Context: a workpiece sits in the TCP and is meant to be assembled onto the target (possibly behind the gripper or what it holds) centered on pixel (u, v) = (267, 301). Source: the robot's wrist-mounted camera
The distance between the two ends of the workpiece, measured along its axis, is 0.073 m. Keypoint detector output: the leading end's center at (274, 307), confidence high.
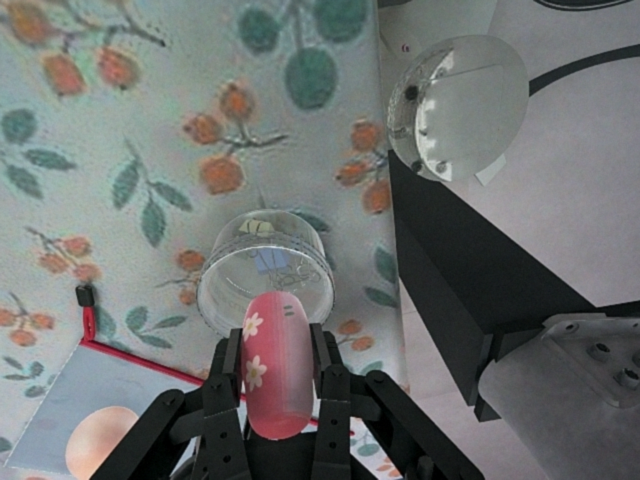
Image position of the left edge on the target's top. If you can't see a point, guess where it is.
(195, 300)

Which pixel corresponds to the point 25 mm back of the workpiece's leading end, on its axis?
(276, 342)

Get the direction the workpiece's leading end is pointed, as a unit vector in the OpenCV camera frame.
[-0.16, -0.66, 0.74]

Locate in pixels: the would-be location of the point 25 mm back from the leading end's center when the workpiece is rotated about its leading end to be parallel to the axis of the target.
(273, 338)

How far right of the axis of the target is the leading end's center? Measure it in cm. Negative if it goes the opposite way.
0.50

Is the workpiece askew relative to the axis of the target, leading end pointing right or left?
Left

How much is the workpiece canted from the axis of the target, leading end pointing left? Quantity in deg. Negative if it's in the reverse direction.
4

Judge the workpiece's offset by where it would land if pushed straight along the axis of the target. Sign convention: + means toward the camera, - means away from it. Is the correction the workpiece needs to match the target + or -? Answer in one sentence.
The correction is -.

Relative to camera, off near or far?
Near

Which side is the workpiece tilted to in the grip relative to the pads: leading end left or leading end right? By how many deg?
1° left

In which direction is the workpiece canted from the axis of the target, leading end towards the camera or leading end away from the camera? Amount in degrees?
11° towards

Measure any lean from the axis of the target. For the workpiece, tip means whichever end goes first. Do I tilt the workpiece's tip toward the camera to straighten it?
No.
